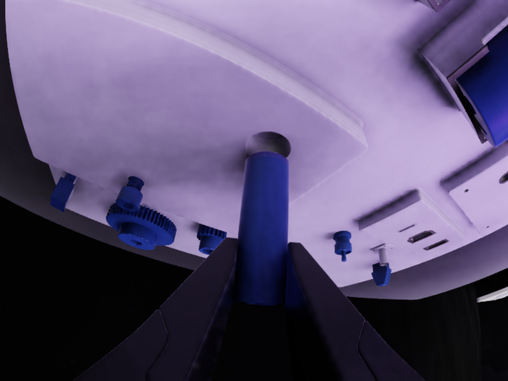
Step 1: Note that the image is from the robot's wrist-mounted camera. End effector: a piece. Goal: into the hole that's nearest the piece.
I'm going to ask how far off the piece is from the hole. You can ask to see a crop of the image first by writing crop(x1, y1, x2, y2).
crop(110, 30, 390, 310)
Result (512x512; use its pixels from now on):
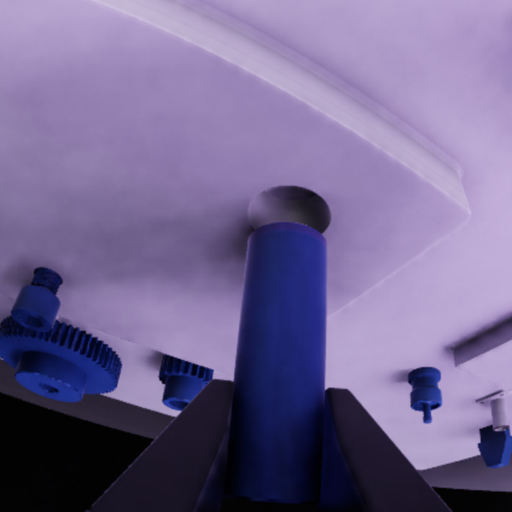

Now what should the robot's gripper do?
Tilt the piece's back end 8° nearer to the camera, pivoting on its leading end. Move the piece 2.4 mm nearer to the camera. Then slide it straight in.
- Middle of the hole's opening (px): [289, 216]
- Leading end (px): [287, 243]
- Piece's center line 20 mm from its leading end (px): [282, 336]
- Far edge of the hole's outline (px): [287, 243]
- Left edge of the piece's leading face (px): [248, 240]
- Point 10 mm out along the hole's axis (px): [286, 254]
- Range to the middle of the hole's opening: 9.0 cm
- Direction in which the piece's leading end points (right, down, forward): [0.08, -0.89, 0.44]
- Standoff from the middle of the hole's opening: 5.1 mm
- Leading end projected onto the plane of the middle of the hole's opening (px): [289, 224]
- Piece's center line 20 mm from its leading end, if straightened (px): [281, 329]
